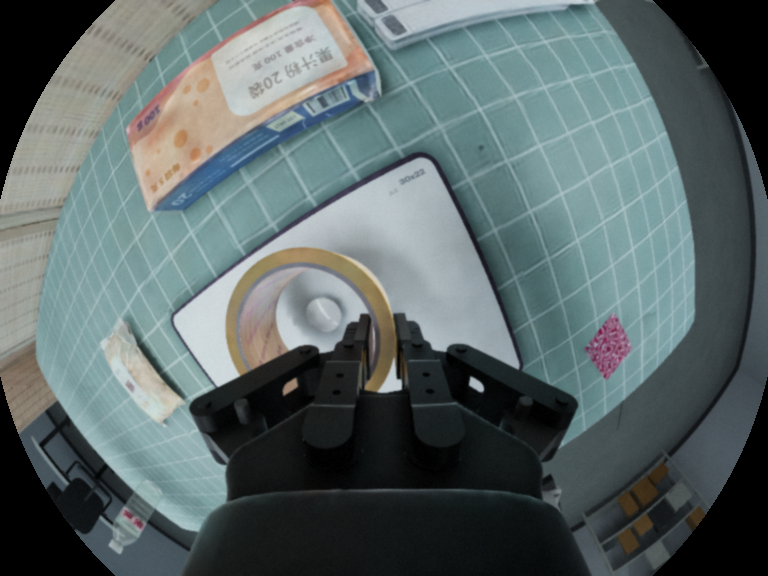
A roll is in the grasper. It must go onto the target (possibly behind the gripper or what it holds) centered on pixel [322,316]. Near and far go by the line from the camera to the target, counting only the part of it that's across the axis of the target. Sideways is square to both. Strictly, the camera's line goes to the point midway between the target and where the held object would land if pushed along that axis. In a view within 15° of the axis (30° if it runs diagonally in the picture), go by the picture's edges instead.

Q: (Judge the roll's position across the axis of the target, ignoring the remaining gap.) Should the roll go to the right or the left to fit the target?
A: It should go to the left.
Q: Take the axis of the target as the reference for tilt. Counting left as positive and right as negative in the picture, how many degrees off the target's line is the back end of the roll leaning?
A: 5°
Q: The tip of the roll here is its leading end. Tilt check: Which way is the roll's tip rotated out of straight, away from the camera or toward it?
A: The tip is rotated 10° away from the camera.
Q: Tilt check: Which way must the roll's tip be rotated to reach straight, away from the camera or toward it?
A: The tip must be rotated 10° toward the camera.
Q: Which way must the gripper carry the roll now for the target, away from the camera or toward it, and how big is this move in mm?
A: Away from the camera, 8 mm.
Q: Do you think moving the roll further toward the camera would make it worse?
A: Yes
